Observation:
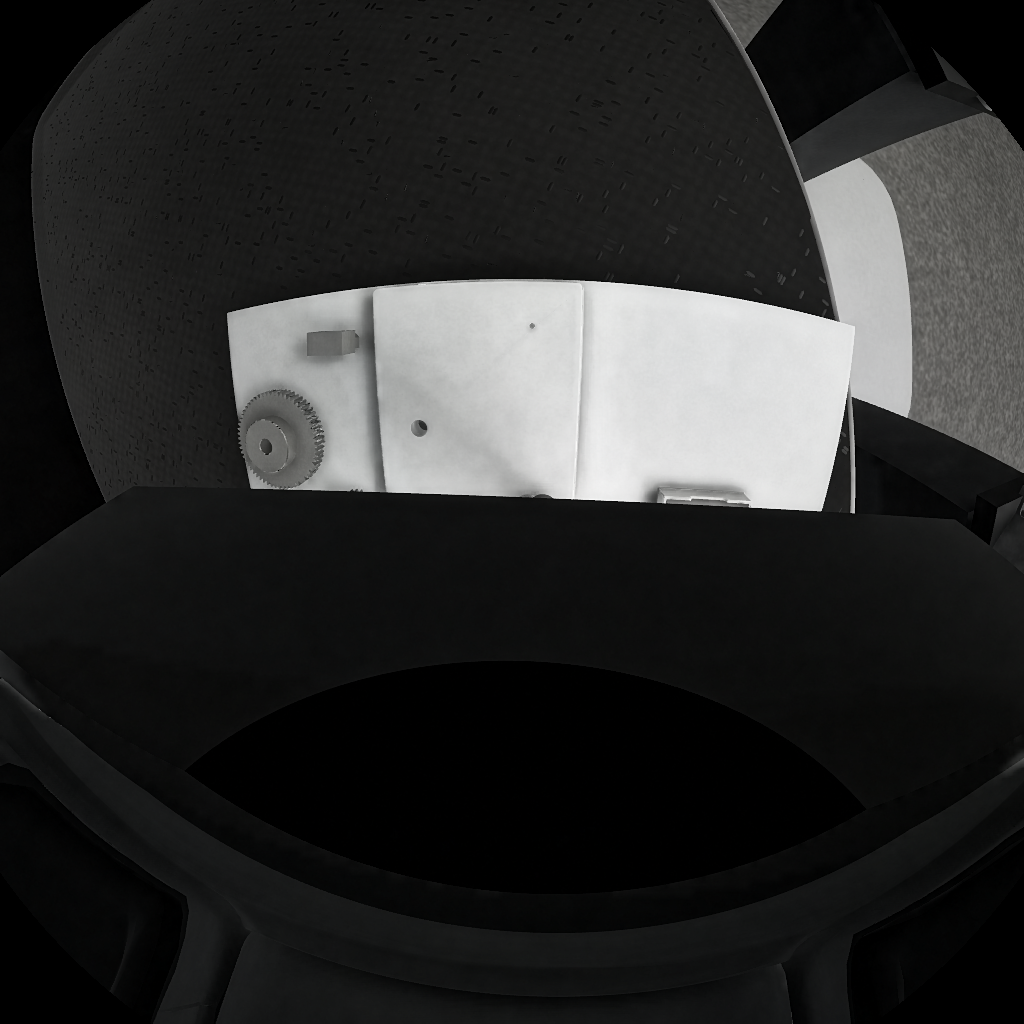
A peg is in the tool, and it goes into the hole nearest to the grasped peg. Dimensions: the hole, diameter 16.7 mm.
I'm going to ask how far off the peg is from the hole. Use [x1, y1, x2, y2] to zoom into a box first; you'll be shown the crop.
[490, 440, 590, 540]
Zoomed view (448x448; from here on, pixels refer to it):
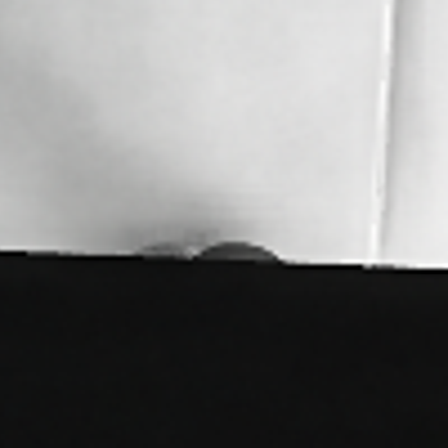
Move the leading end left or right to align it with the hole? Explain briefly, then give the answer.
Leading end at (235, 308), hole at (172, 308)
Gap along the axis ≈ 5.7 mm
Pushed straight in, it lands at (237, 288)
Its miss has a component of 62.3 px right
Scale that way ≈ 8.28 px/mm
Offset = 62.3 / 8.28 = 7.5 mm
Final answer: left
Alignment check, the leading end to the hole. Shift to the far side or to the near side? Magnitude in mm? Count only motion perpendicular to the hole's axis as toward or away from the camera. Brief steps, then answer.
Leading end at (235, 308), hole at (172, 308)
Gap along the axis ≈ 5.7 mm
Pushed straight in, it lands at (237, 288)
Its miss has a component of 26.9 px to the near side
Scale that way ≈ 7.57 px/mm
Offset = 26.9 / 7.57 = 3.6 mm
Final answer: far side, 3.6 mm
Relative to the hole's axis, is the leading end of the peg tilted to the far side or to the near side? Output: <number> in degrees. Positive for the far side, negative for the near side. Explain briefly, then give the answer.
If it were straight, the peg would be seen about 24° from end-on
It's seen about 16° from end-on
Its tail end leans 24 - 16 = 8° to the near side, so its leading end points to the far side
Final answer: 8
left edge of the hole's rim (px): (102, 300)
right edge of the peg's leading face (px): (303, 315)
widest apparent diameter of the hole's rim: 139 px
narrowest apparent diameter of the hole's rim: 126 px
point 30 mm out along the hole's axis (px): (154, 422)
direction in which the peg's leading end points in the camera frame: [0.08, -0.28, 0.96]
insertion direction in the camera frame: [0.10, -0.41, 0.90]
